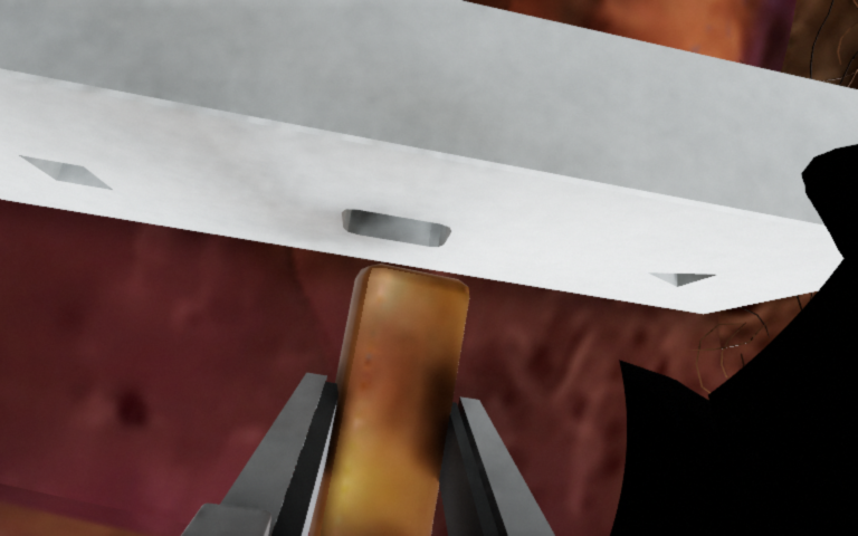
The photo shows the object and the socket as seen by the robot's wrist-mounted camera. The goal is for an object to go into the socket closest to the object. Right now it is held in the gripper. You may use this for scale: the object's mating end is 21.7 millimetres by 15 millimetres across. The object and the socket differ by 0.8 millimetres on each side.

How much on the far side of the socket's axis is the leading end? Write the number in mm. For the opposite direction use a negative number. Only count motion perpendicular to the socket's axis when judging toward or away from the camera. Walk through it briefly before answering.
Leading end at (414, 272), socket at (395, 229)
Gap along the axis ≈ 10.6 mm
Pushed straight in, it lands at (421, 223)
Its miss has a component of 9.6 px nearer to the camera
Scale that way ≈ 1.55 px/mm
Offset = 9.6 / 1.55 = 6.2 mm
Answer: -6.2

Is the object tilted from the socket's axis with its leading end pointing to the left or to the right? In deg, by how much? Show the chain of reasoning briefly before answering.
Leading end at (414, 272)
30 mm back along its center line: (387, 424)
If it were straight, that would be at (391, 428)
The difference has a component of 4.2 px to the left
At about 5.28 px/mm, that's 4.2 / 5.28 = 0.8 mm
Its tail end leans asin(0.8 / 30) = 2° that way, so its leading end points to the right
Answer: 2 degrees right

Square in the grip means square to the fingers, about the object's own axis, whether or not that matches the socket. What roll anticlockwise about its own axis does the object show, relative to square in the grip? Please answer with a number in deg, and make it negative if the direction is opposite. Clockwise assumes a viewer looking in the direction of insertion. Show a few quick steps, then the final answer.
Across its leading end, its midline runs from (364, 262) to (460, 282)
Square in the fingers, that would run from (363, 263) to (463, 281)
So it's rolled about 10° clockwise
Answer: -10

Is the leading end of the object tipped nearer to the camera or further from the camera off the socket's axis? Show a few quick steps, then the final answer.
If it were straight, the object would be seen about 76° from end-on
It's seen about 84° from end-on
Its tail end leans 84 - 76 = 8° further from the camera, so its leading end points nearer to the camera
Answer: Nearer

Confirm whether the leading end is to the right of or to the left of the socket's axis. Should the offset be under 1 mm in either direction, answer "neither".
Right

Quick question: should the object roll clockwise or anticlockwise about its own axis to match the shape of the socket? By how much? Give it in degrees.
11 degrees anticlockwise

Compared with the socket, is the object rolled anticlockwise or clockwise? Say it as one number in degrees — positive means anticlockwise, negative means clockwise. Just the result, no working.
-11

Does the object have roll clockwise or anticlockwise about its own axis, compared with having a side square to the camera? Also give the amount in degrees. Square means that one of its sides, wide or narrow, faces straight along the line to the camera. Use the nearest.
15 degrees clockwise

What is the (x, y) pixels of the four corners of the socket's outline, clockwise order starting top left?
(340, 206), (455, 226), (441, 248), (343, 232)

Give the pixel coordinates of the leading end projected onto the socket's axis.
(388, 276)

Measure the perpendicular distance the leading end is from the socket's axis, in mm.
8.1
